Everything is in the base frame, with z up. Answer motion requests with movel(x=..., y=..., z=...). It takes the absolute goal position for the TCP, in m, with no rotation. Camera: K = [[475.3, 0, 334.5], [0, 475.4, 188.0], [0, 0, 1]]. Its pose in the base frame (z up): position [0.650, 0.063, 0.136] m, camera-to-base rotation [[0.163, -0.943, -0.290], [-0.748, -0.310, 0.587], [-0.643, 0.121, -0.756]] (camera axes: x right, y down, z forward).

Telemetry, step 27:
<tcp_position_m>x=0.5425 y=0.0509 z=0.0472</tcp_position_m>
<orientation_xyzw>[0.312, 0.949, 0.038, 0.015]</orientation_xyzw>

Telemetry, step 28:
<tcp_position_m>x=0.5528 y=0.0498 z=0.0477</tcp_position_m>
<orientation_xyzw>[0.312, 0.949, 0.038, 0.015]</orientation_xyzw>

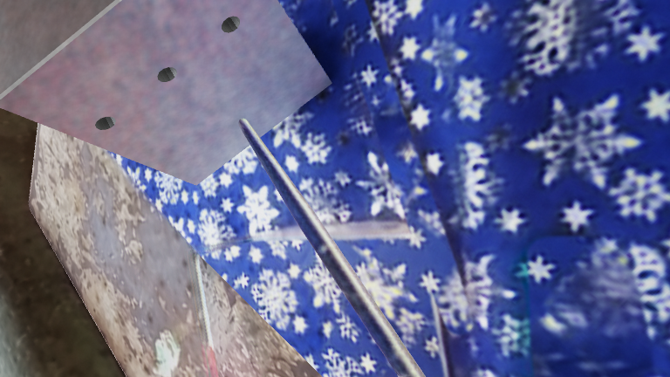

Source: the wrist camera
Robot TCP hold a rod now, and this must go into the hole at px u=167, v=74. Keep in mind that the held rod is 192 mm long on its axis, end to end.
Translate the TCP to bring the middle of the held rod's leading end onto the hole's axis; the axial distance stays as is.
movel(x=0.5468, y=0.0538, z=0.0545)
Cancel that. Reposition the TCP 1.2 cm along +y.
movel(x=0.5528, y=0.0618, z=0.0477)
